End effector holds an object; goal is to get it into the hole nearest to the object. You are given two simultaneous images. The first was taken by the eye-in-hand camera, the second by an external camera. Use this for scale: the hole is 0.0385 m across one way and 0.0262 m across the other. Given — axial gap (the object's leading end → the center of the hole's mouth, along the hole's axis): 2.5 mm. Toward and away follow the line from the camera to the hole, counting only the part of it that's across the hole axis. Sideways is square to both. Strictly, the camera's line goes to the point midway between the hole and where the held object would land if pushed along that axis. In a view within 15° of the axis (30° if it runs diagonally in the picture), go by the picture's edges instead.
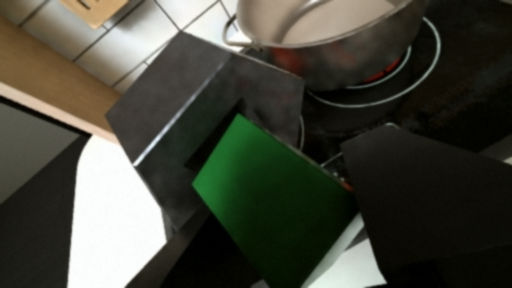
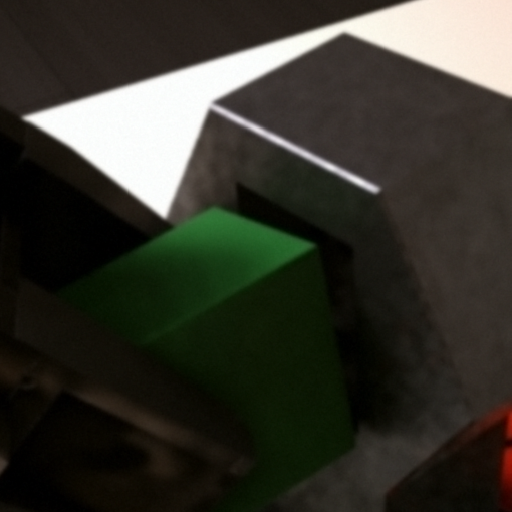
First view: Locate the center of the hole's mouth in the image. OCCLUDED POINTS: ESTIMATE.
(243, 155)

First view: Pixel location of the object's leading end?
(249, 161)

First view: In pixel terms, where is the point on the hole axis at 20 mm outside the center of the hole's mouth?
(283, 189)

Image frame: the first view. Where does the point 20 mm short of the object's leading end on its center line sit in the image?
(290, 197)

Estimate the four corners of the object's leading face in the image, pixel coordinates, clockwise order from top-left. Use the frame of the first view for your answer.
(237, 111), (290, 144), (257, 192), (190, 184)

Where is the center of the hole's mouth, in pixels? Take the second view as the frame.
(297, 309)

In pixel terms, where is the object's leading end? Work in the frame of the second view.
(285, 325)

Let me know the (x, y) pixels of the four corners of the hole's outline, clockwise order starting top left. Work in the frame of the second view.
(235, 180), (353, 247), (358, 434), (253, 359)

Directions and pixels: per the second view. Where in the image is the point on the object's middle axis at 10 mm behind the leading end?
(237, 353)

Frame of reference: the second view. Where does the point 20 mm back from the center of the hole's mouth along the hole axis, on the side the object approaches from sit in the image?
(200, 368)

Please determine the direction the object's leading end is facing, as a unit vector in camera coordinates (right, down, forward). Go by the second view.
[0.84, -0.46, 0.29]

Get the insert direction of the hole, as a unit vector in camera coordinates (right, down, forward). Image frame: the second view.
[0.83, -0.47, 0.29]

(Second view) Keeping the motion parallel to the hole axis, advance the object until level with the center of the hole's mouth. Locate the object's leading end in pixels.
(297, 318)

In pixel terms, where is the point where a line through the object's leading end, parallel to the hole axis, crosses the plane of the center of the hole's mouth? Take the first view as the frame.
(245, 157)

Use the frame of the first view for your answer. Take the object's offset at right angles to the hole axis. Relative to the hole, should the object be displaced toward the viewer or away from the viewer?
Toward the viewer

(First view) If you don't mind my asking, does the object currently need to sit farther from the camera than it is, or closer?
closer

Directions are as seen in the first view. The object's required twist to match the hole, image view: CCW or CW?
CW

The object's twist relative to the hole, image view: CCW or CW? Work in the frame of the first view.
CCW

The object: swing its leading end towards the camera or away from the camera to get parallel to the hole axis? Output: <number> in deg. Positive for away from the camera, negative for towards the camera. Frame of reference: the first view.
0
